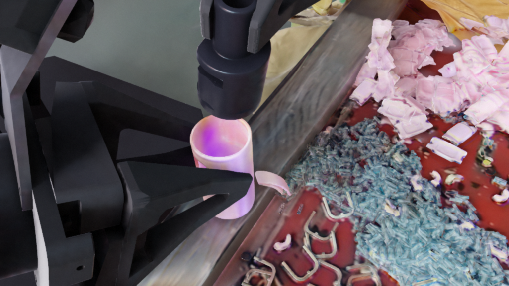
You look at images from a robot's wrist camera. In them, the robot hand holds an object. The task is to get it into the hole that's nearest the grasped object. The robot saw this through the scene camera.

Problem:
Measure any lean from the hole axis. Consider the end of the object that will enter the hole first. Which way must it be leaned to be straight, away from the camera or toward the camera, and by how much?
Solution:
Toward the camera, 13°
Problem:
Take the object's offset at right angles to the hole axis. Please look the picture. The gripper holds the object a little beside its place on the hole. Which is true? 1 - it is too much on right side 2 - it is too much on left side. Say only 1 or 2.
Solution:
1
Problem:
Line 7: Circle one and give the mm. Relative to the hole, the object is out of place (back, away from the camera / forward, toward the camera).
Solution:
Forward, toward the camera, 6.1 mm
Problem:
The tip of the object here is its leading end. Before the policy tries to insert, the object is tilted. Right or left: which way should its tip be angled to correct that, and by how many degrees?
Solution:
Right, 6 degrees
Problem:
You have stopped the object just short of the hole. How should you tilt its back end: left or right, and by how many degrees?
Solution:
Left, 6°
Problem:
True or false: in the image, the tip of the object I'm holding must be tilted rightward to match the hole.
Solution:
True
